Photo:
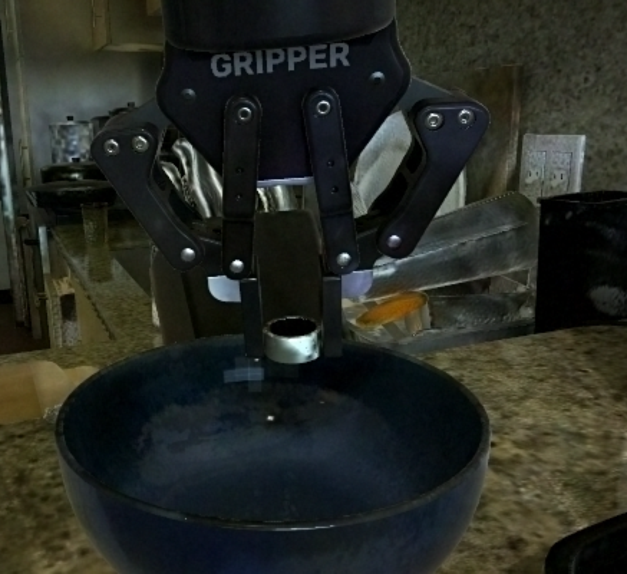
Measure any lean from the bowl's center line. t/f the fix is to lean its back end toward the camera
false
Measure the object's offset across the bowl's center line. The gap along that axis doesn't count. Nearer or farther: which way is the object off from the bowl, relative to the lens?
Nearer
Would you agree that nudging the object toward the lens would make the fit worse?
Yes
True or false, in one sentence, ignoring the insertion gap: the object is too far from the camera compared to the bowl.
False, it is not too far from the camera.
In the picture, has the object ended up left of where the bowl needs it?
No
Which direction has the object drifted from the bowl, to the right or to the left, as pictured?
It has drifted to the right.
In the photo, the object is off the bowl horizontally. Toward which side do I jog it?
The left side
